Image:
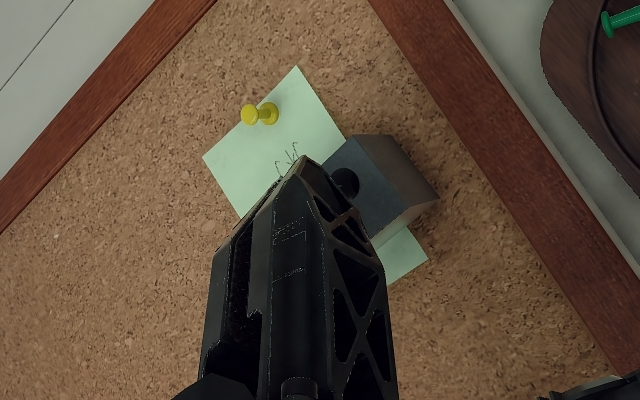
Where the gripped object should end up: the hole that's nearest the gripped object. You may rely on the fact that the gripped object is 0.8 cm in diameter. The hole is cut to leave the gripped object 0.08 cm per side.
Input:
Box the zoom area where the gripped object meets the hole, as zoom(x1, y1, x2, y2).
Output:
zoom(290, 140, 390, 240)
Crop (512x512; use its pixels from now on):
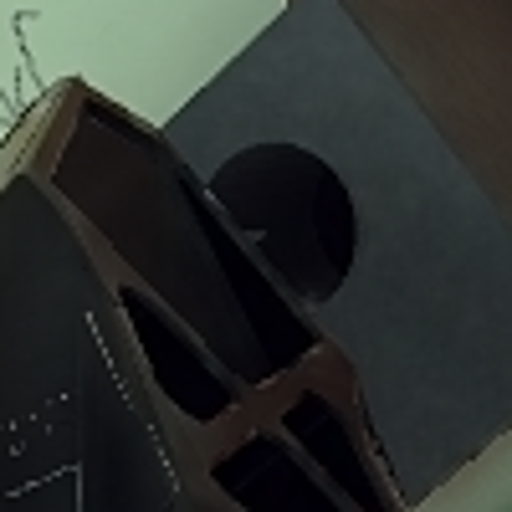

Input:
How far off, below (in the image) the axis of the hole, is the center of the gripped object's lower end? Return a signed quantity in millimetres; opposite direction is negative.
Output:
0
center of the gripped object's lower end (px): [265, 233]
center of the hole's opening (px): [276, 230]
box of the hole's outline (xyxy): [197, 142, 356, 318]
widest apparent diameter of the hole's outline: 177 px
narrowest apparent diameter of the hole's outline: 157 px
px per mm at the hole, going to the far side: 16.6
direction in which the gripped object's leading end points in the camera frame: [0.57, -0.15, 0.81]
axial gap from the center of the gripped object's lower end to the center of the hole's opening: 1 mm
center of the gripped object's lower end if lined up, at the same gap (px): [267, 232]
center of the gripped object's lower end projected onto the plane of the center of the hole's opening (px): [273, 232]
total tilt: 7.0 degrees
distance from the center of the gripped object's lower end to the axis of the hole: 0 mm
